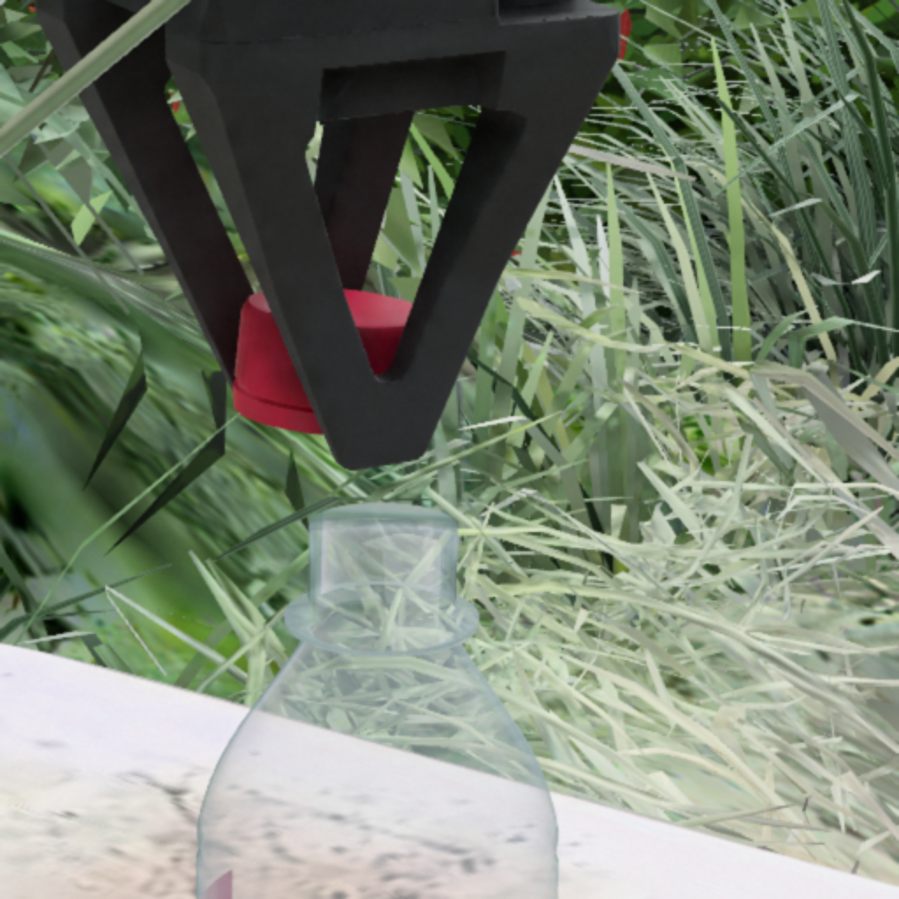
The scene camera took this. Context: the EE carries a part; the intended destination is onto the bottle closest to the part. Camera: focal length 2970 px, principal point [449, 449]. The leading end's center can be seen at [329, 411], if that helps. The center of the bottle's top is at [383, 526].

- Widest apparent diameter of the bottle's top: 149 px
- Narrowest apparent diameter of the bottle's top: 49 px
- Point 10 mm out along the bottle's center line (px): [384, 469]
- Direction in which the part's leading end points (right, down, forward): [-0.10, 0.96, 0.25]
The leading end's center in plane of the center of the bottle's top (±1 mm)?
No
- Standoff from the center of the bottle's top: 20 mm
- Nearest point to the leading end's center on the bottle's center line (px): [385, 409]
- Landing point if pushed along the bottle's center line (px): [328, 529]
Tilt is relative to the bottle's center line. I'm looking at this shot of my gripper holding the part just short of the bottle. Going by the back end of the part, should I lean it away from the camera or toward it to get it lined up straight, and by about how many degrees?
Toward the camera, 2.9°
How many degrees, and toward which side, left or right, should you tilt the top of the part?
4.3 degrees, left
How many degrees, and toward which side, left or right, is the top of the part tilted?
4.3 degrees, right
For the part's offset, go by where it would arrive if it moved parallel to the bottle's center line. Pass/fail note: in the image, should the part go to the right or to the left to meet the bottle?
To the right
